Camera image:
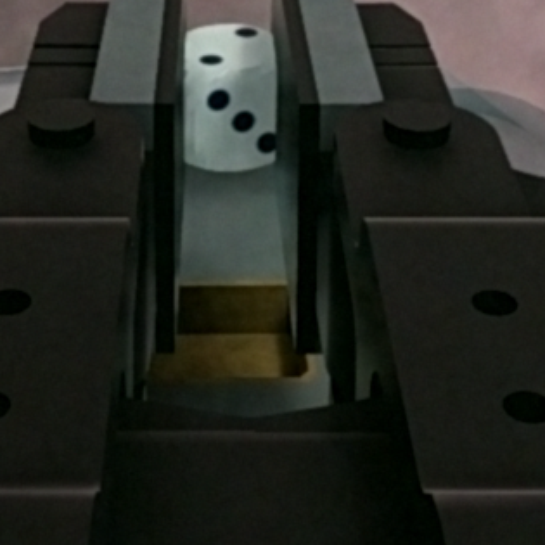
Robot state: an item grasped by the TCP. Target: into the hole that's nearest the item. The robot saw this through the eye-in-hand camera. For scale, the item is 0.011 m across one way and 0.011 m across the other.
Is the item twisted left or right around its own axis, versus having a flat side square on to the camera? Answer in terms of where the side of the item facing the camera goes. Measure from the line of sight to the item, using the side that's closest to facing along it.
Right
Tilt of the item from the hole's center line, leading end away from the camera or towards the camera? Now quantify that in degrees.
0°
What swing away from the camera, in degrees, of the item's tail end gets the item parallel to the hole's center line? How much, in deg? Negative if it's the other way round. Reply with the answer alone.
0
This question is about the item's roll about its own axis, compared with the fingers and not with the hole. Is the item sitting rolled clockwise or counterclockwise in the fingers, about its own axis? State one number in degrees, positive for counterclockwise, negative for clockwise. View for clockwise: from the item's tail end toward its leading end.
14
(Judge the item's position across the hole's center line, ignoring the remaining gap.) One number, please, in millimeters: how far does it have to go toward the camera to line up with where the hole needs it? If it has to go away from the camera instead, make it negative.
-9 mm
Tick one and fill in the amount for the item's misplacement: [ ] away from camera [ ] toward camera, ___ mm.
Toward camera, 9 mm
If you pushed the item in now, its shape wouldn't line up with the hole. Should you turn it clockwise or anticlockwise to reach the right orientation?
Turn it clockwise.
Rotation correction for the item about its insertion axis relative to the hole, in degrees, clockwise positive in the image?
+12
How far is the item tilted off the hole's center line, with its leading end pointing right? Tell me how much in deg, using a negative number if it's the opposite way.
1
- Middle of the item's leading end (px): (228, 145)
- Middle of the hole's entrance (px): (227, 329)
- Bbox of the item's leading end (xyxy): [163, 114, 296, 179]
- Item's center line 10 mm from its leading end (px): (228, 54)
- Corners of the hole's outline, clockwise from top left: (152, 286), (295, 284), (309, 376), (152, 378)
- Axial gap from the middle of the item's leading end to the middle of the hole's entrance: 28 mm
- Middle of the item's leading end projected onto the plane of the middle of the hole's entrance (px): (225, 382)
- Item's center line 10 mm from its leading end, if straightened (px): (229, 55)
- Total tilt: 1°
